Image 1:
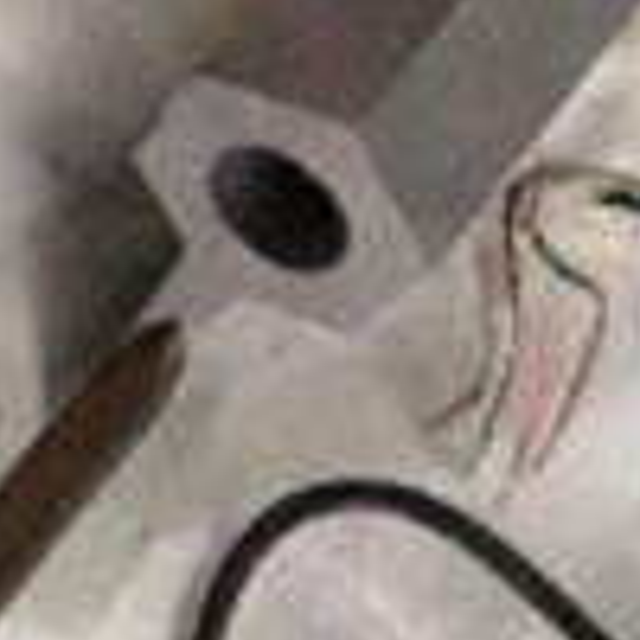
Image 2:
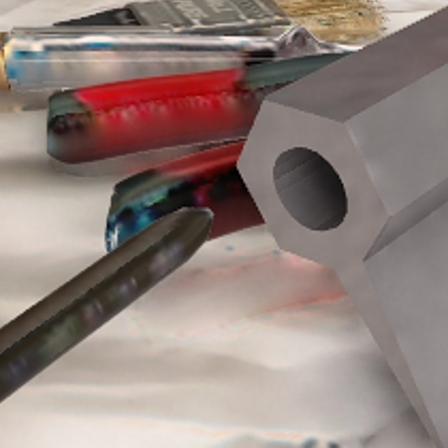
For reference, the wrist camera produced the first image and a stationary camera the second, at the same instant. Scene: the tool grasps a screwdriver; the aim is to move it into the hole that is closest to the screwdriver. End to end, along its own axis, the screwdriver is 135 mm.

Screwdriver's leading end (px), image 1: (181,322)
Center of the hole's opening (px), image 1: (276,209)
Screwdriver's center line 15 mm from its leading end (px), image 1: (60,465)
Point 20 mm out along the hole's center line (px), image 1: (133,381)
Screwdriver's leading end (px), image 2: (209,213)
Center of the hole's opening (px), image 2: (309,190)
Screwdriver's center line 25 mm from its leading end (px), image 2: (52,326)
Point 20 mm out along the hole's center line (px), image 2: (202,255)
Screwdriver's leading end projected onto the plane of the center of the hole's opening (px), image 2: (295,164)
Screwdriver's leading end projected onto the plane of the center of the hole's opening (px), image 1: (296,184)
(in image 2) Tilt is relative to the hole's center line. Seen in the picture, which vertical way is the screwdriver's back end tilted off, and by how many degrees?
Down, 4°
